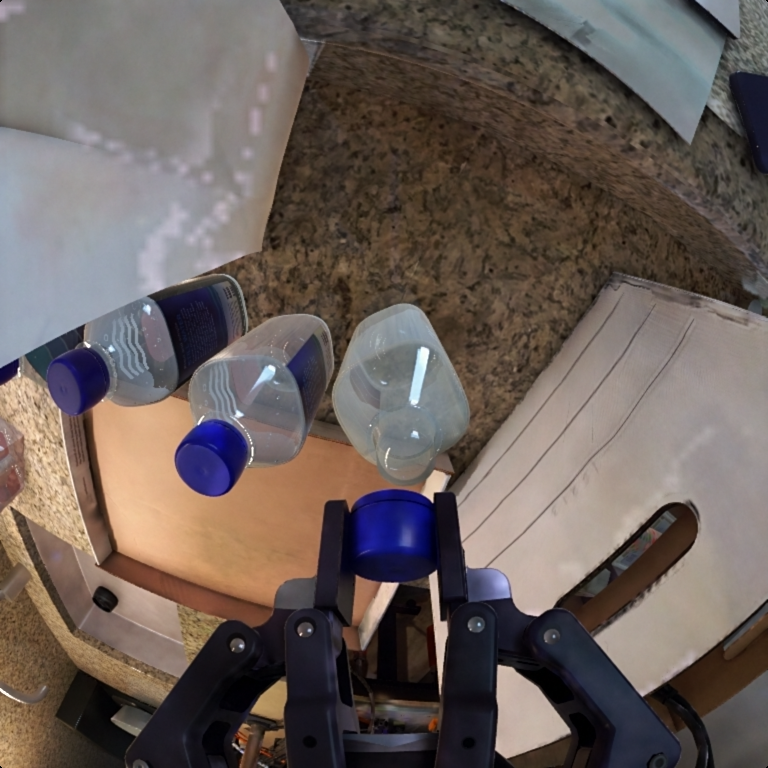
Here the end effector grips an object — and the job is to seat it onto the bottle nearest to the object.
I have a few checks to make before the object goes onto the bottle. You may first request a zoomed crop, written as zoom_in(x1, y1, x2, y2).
zoom_in(280, 400, 520, 640)
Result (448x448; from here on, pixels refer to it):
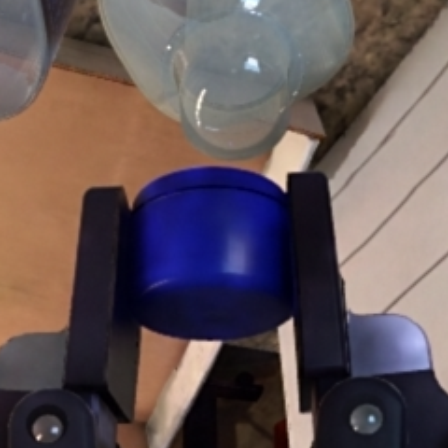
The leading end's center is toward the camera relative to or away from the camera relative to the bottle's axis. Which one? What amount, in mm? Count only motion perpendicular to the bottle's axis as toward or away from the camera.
away, 4.0 mm
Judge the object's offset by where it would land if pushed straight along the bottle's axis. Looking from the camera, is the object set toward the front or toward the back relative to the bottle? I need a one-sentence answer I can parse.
It is set toward the back.
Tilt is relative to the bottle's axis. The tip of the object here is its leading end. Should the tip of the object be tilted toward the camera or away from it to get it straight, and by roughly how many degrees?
Away from the camera, 19.2°
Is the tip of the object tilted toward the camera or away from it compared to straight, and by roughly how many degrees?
Toward the camera, 19.2°
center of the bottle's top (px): (235, 117)
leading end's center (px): (211, 206)
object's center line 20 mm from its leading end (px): (212, 307)
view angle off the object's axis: 59.7°
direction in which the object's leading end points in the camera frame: [0.00, -0.65, 0.76]
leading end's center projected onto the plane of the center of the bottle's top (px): (210, 134)
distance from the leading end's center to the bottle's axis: 6.7 mm
